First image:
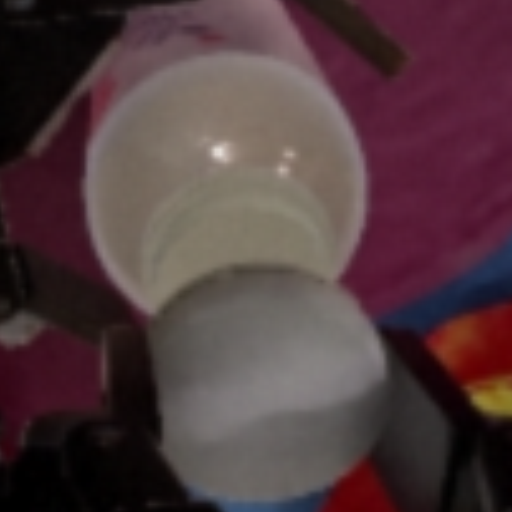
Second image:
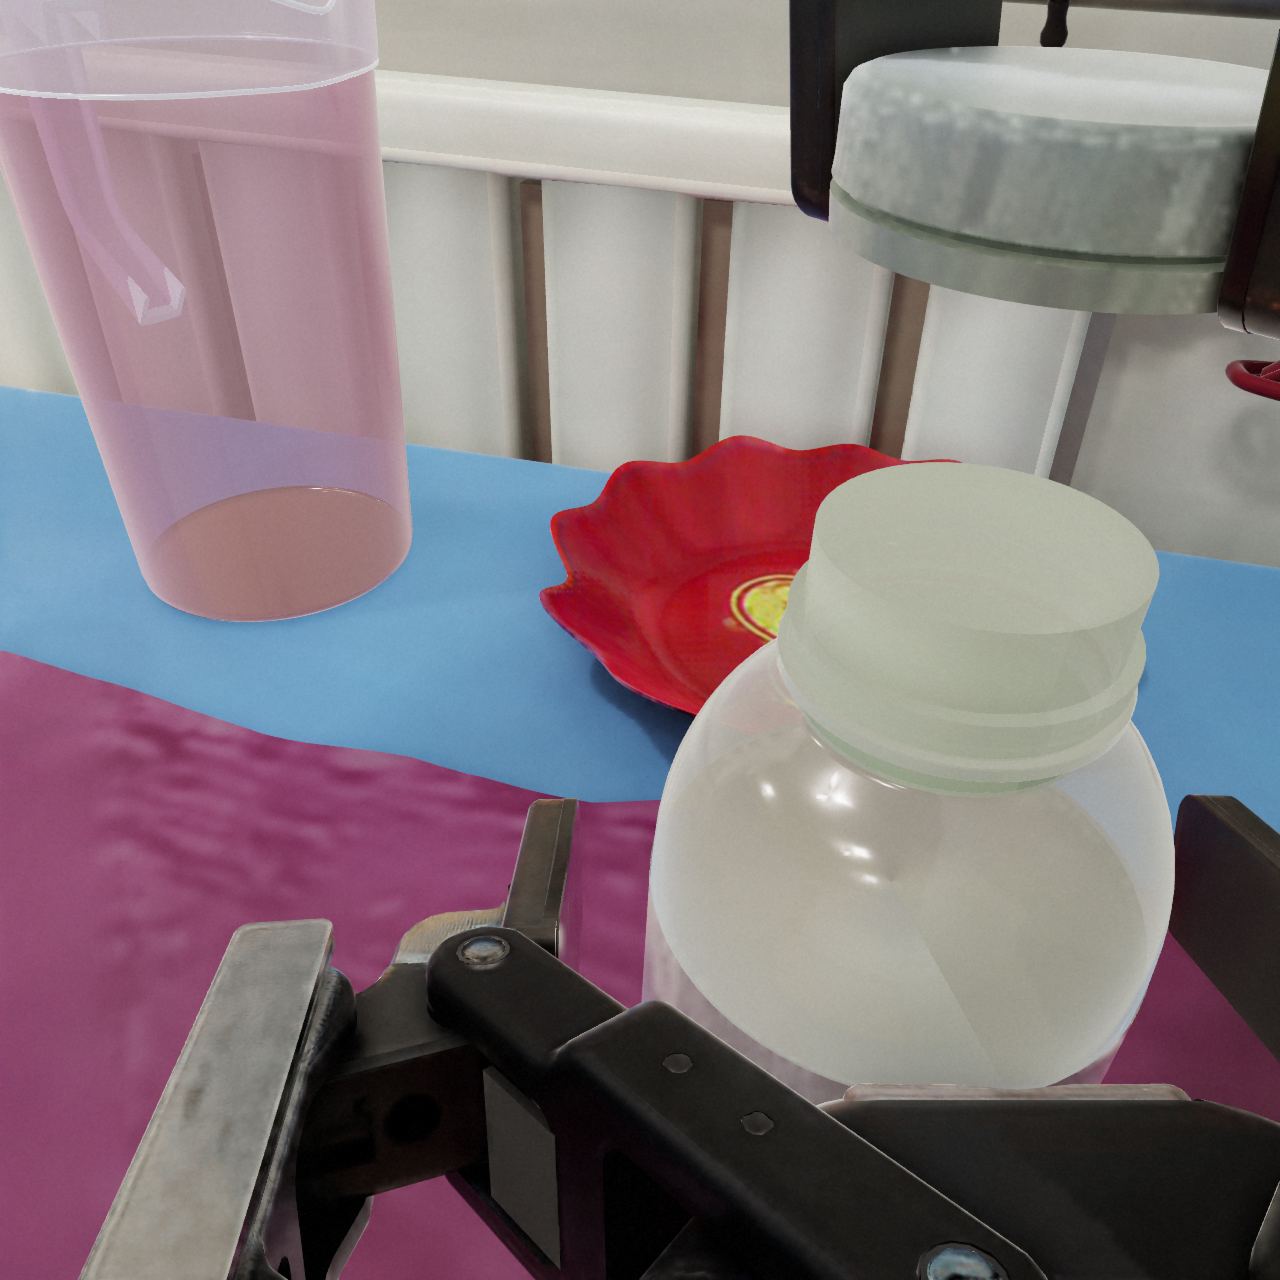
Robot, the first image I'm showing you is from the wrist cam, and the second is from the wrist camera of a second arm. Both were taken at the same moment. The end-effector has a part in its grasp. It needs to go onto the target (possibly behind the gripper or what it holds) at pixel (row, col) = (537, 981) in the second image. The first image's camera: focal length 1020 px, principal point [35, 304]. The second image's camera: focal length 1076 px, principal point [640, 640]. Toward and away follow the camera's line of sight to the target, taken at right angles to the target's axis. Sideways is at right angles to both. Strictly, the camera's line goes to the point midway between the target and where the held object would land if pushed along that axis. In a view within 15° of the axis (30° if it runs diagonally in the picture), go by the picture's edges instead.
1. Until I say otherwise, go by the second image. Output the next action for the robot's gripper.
Move the part 0.7 mm to the left and 3.5 mm away from the viewer. Then slide it straight on.

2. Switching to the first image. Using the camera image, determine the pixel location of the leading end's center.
[254, 367]

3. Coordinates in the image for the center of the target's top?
[244, 293]

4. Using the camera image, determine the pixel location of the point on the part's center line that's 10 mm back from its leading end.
[262, 401]

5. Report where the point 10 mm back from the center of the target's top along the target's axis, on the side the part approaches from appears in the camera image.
[250, 318]

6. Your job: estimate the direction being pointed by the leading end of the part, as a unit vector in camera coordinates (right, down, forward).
[0.06, -0.47, 0.88]

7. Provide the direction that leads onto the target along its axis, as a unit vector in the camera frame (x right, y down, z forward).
[0.06, -0.47, 0.88]

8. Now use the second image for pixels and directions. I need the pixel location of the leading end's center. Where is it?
[1059, 235]

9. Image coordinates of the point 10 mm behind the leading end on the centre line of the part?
[1090, 106]

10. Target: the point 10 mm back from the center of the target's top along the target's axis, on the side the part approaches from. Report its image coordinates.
[1001, 450]

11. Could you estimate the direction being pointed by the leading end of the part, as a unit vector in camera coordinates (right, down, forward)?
[-0.02, 0.81, 0.59]

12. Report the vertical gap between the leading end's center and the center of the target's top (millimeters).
31.8 mm

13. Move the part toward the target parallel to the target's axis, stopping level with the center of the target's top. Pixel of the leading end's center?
[984, 554]

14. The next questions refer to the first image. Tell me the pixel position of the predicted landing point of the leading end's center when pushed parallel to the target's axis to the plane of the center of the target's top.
[232, 281]

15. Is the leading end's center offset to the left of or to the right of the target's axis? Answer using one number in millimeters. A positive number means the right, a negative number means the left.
-1.5

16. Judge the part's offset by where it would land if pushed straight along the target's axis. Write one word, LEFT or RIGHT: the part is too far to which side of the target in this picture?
LEFT
